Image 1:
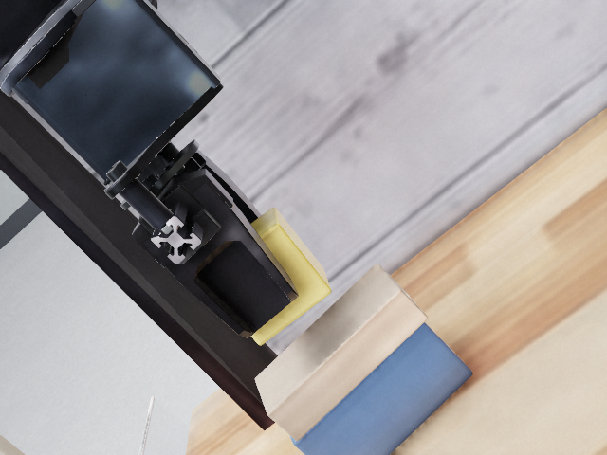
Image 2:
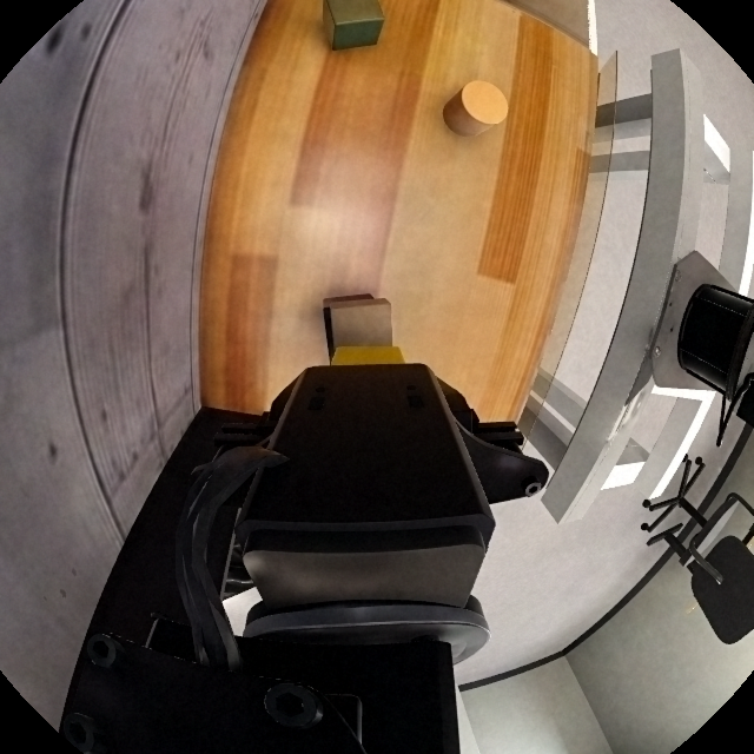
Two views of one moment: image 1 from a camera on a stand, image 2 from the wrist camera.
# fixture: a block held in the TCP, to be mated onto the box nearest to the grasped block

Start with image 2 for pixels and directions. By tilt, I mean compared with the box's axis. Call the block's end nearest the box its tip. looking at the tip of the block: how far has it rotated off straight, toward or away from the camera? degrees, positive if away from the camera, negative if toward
+7°
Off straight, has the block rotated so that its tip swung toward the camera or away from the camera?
Away from the camera
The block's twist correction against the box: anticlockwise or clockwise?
The twist correction is anticlockwise.
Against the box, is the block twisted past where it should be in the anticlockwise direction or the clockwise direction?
clockwise
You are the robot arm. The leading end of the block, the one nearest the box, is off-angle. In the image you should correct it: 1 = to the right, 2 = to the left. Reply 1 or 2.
2
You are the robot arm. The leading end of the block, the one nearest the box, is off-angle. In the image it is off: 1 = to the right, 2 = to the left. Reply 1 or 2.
1
